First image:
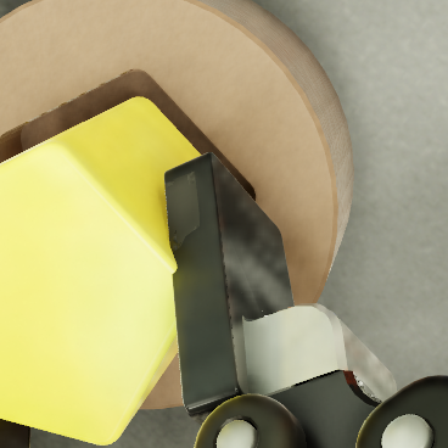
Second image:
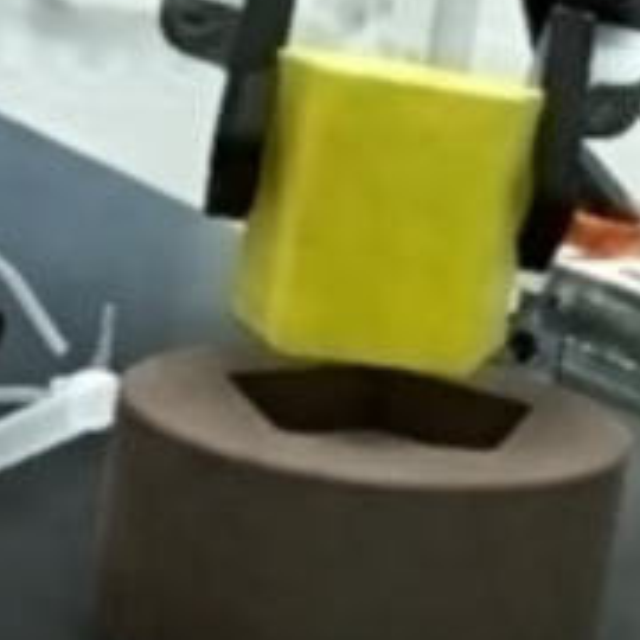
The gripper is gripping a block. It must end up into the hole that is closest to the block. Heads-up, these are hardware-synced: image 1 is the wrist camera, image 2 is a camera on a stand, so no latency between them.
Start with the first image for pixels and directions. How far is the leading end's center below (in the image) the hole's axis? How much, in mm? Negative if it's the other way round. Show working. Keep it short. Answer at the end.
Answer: Leading end at [124, 225], hole at [118, 208]
Gap along the axis ≈ 9.1 mm
Pushed straight in, it lands at [140, 212]
Its miss has a component of 2.4 px down in the image
Scale that way ≈ 5.78 px/mm
Offset = 2.4 / 5.78 = 0.4 mm
Answer: 0.4
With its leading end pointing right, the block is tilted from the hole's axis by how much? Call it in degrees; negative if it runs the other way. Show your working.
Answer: Leading end at [124, 225]
30 mm back along its center line: [60, 281]
If it were straight, that would be at [63, 279]
The difference has a component of 2.6 px left
At about 7.03 px/mm, that's 2.6 / 7.03 = 0.4 mm
Its back end leans asin(0.4 / 30) = 1° that way, so its leading end points right
Answer: 1
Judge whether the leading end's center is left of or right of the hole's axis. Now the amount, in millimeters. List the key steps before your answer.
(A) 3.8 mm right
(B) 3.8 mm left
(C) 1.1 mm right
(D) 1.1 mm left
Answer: Leading end at [124, 225], hole at [118, 208]
Gap along the axis ≈ 9.1 mm
Pushed straight in, it lands at [140, 212]
Its miss has a component of 22.0 px right
Scale that way ≈ 5.73 px/mm
Offset = 22.0 / 5.73 = 3.8 mm
Answer: A
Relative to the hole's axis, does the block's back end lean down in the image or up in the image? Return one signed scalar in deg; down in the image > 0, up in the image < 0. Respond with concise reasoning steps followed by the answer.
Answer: Leading end at [124, 225]
30 mm back along its center line: [60, 281]
If it were straight, that would be at [63, 279]
The difference has a component of 2.4 px down in the image
At about 7.06 px/mm, that's 2.4 / 7.06 = 0.3 mm
Its back end leans asin(0.3 / 30) = 1° that way, so its leading end points up in the image
Answer: 1
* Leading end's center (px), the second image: [371, 337]
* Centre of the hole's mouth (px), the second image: [384, 403]
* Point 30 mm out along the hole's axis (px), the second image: [415, 203]
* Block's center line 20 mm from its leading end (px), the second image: [393, 204]
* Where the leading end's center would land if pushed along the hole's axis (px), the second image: [361, 397]
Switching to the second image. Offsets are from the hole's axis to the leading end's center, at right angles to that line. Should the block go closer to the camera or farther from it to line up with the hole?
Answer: Closer
